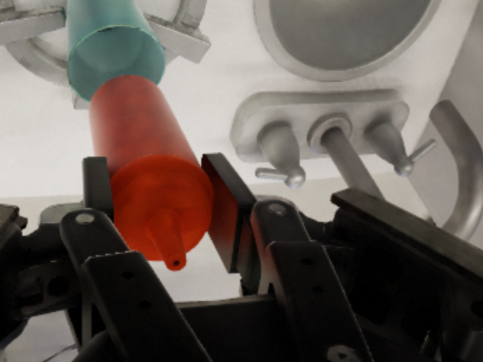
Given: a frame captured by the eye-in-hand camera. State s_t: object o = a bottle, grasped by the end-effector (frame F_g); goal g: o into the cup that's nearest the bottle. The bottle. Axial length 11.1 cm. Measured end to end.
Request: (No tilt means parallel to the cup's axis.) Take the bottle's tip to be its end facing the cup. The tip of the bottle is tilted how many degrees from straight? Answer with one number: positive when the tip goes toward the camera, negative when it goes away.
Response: -19°
